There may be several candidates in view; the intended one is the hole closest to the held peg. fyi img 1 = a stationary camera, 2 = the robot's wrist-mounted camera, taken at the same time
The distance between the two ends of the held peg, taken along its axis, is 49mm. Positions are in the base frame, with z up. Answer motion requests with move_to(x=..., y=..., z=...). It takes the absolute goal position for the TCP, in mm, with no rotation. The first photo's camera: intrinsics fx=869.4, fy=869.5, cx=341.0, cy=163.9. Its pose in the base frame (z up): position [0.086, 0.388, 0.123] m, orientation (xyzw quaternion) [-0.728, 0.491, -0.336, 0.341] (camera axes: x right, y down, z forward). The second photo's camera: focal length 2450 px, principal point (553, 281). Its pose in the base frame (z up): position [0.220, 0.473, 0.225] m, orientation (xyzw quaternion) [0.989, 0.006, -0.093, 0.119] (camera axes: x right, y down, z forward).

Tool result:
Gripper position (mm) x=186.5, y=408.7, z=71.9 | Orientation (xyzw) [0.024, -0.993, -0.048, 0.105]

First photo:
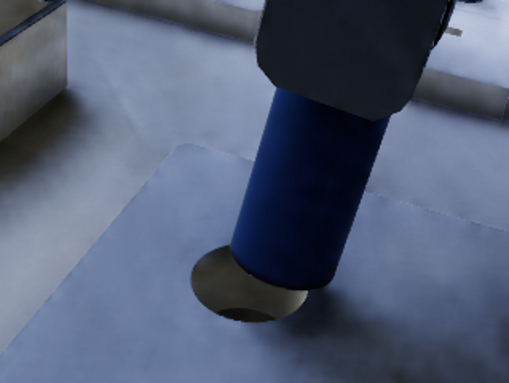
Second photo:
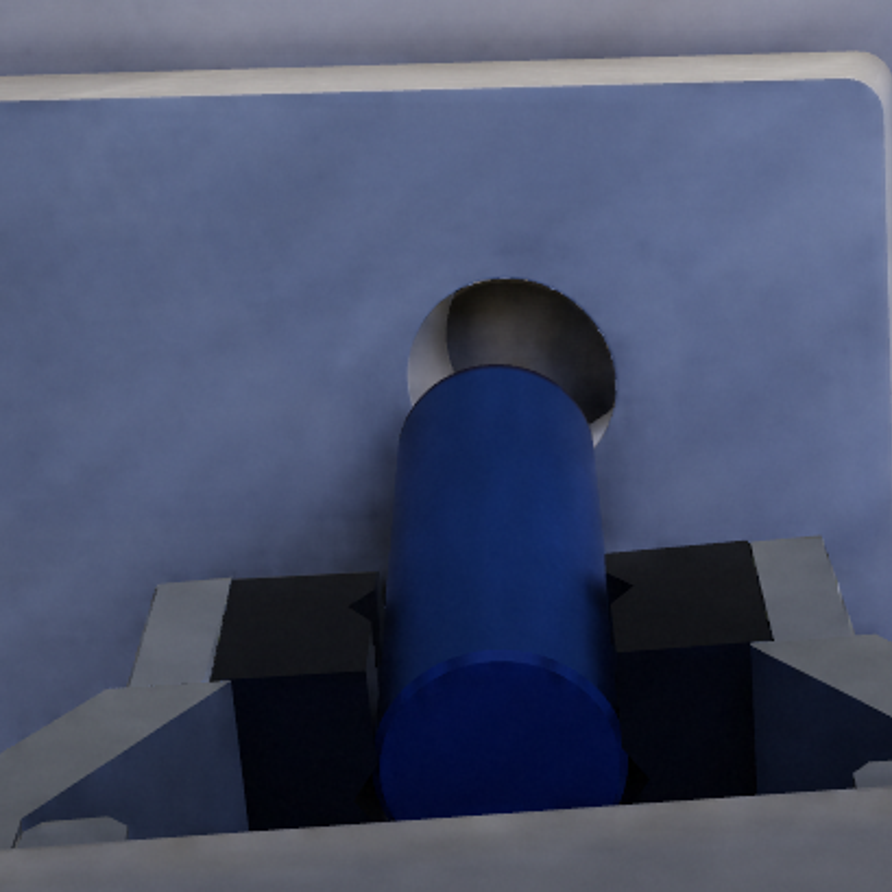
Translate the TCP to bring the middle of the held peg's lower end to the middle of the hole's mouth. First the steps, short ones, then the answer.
Now at x=186.5, y=408.7, z=71.9
Move by x=0.1, y=4.4, z=-5.5
x: 186.5 + 0.1 = 186.6
y: 408.7 + 4.4 = 413.1
z: 71.9 - 5.5 = 66.4
So: move_to(x=186.6, y=413.1, z=66.4)

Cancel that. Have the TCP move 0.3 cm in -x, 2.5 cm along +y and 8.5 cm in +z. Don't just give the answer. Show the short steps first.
Now at x=186.5, y=408.7, z=71.9
Move by x=-3.0, y=25.0, z=85.0
x: 186.5 - 3.0 = 183.5
y: 408.7 + 25.0 = 433.7
z: 71.9 + 85.0 = 156.9
So: move_to(x=183.5, y=433.7, z=156.9)

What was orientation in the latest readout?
[0.024, -0.993, -0.048, 0.105]
